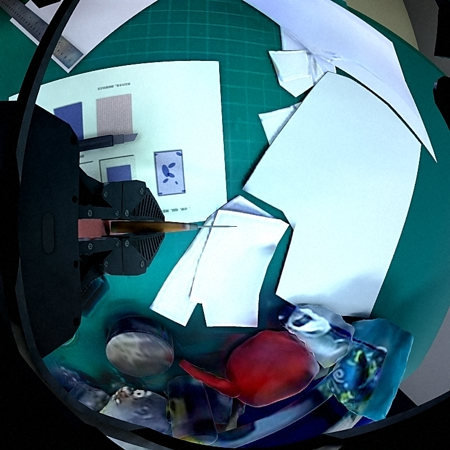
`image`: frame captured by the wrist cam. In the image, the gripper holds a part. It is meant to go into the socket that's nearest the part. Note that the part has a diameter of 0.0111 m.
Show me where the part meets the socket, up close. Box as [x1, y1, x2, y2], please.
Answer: [80, 170, 180, 270]
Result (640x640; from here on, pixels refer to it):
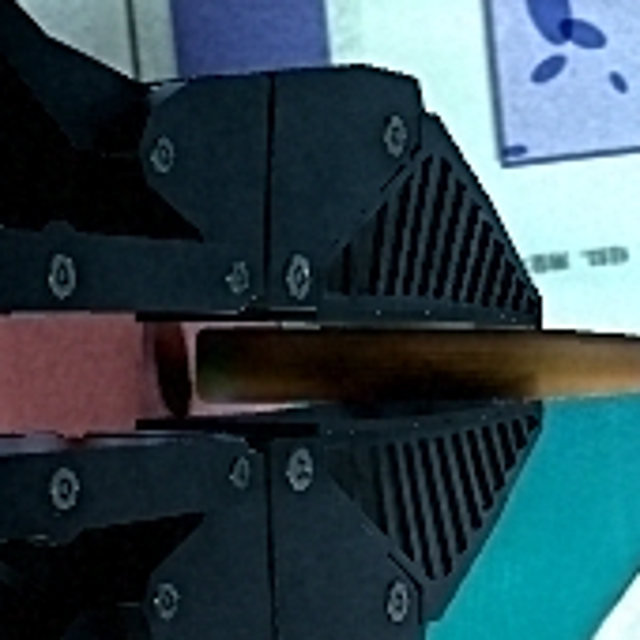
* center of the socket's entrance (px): (173, 363)
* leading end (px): (195, 365)
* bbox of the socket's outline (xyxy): [154, 307, 190, 420]
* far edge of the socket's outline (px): (188, 361)
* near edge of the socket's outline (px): (156, 366)
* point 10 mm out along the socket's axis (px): (237, 354)
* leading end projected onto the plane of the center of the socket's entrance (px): (174, 369)
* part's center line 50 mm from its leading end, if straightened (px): (531, 318)

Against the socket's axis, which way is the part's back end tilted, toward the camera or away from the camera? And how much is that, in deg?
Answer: away, 12.8°

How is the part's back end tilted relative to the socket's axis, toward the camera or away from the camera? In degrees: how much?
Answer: away, 12.8°

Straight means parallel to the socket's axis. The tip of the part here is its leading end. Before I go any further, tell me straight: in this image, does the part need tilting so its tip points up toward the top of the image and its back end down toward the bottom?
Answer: No
